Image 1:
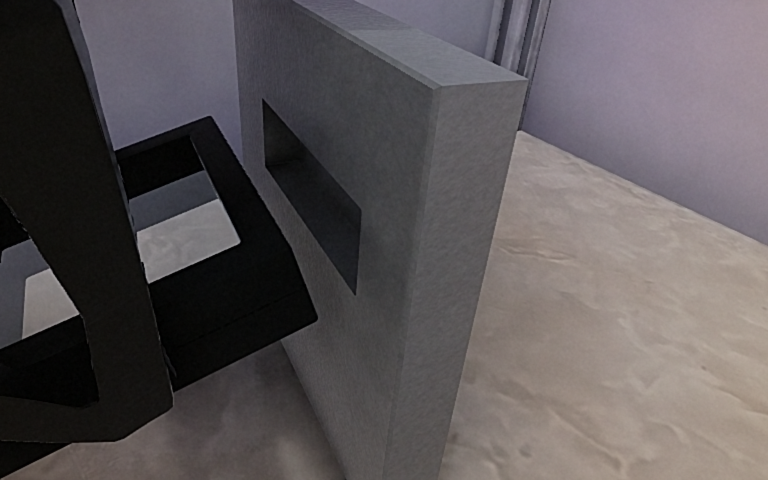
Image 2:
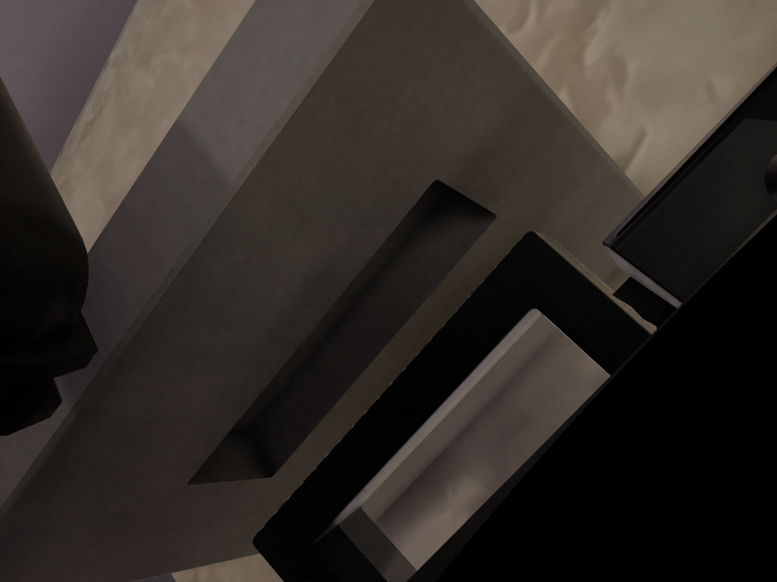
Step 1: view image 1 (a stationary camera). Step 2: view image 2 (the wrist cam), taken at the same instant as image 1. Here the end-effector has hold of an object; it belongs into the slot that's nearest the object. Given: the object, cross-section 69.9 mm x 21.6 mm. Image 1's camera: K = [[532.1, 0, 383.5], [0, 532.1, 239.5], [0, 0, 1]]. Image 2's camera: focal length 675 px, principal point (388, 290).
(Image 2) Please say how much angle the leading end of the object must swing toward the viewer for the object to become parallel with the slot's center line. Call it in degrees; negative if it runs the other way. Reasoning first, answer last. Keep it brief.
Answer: If it were straight, the object would be seen about 66° from end-on
It's seen about 82° from end-on
Its tail end leans 82 - 66 = 16° away from the viewer, so its leading end points toward the viewer
=> -16
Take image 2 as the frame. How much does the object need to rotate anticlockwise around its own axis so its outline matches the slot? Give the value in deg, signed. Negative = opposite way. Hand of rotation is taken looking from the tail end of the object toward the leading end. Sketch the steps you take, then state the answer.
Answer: Across its leading end, its midline runs from (280, 520) to (541, 231)
Matched to the slot, that would run from (281, 519) to (540, 231)
So it's rolled about 1° clockwise
=> 1
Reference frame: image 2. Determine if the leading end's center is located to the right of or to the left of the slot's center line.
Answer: Right
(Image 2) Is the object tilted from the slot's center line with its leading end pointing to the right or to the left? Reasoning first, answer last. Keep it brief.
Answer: Leading end at (400, 387)
20 mm back along its center line: (486, 475)
If it were straight, that would be at (473, 481)
The difference has a component of 14.5 px to the right
At about 6.3 px/mm, that's 14.5 / 6.3 = 2.3 mm
Its tail end leans asin(2.3 / 20) = 7° that way, so its leading end points to the left
=> Left
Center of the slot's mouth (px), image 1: (302, 183)
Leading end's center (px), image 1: (258, 202)
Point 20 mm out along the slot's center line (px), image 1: (224, 194)
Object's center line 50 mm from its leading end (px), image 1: (48, 291)
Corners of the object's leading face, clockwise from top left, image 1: (210, 113), (291, 246), (320, 321), (237, 176)
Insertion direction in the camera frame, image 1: [0.89, -0.18, 0.42]
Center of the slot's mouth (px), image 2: (341, 351)
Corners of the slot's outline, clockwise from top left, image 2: (436, 178), (498, 215), (272, 477), (185, 485)
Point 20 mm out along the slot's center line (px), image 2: (404, 436)
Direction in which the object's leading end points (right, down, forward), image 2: [-0.69, -0.68, 0.25]
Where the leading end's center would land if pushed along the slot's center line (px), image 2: (360, 335)
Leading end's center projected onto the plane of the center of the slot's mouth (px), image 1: (307, 195)
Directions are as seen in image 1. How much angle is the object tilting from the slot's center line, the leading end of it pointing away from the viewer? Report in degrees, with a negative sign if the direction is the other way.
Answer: -8
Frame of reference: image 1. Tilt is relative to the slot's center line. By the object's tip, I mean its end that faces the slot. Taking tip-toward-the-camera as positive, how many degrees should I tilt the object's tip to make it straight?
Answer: -8 degrees
